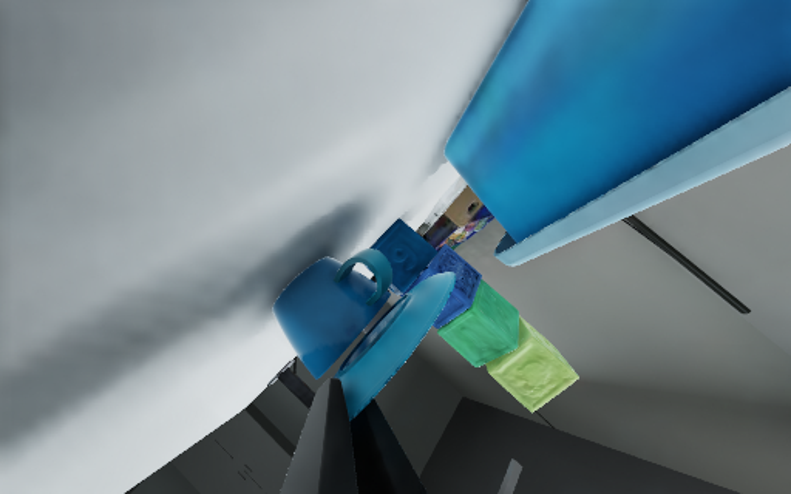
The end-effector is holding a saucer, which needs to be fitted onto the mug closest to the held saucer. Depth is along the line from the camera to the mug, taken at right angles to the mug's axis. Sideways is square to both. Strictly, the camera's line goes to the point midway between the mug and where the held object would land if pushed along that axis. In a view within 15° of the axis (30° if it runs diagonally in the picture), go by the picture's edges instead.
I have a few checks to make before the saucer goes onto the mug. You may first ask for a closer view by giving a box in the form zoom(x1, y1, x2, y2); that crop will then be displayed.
zoom(270, 210, 460, 400)
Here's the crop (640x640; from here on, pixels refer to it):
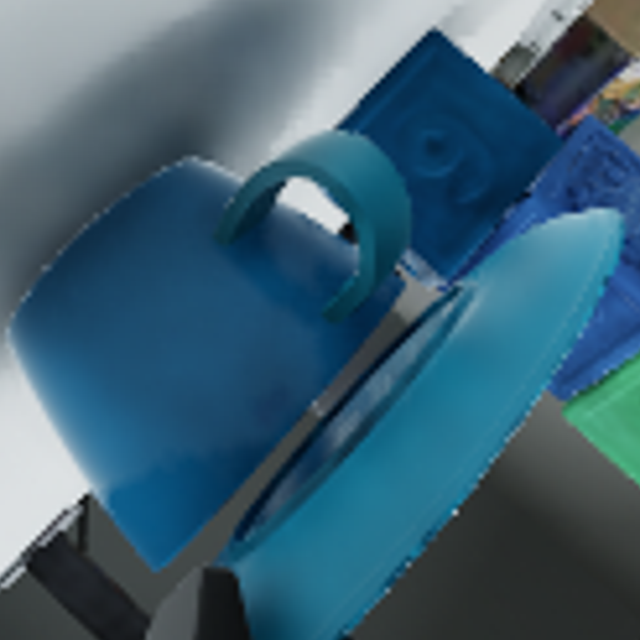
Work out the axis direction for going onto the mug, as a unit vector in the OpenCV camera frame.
[-0.74, -0.67, 0.07]
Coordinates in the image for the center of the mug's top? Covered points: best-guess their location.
(289, 417)
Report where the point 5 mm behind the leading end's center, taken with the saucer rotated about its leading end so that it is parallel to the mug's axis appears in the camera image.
(375, 426)
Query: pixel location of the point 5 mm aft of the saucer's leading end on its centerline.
(374, 427)
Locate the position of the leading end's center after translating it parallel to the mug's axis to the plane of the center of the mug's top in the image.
(326, 380)
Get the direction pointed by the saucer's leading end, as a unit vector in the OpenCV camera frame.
[-0.73, -0.68, 0.08]
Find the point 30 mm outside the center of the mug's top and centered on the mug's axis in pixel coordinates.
(424, 544)
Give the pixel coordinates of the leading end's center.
(351, 404)
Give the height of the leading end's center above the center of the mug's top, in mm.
5.2 mm
